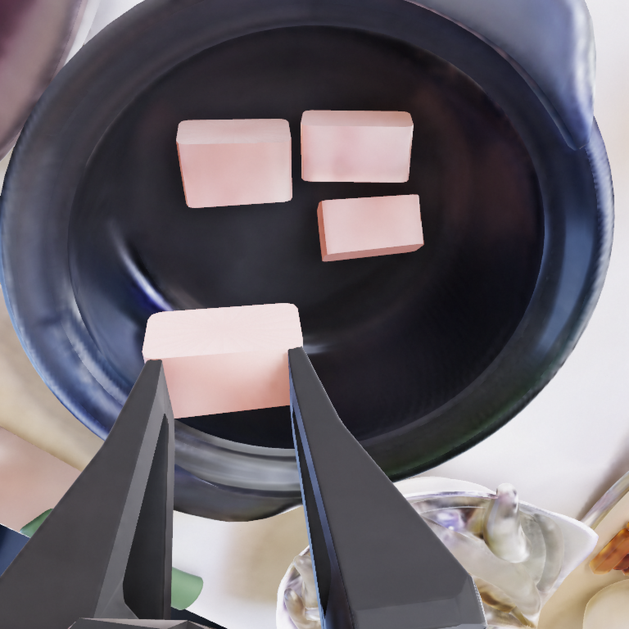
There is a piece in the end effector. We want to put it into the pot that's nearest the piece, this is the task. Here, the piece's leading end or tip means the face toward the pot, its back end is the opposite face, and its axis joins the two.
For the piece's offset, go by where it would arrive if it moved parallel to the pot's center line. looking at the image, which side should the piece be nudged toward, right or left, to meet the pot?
right

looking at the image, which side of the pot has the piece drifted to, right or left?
left

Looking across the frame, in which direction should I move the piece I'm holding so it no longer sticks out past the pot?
To the right.

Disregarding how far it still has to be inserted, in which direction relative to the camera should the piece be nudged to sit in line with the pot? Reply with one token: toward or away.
away

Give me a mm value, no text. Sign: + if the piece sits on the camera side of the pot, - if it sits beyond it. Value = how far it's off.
3.5
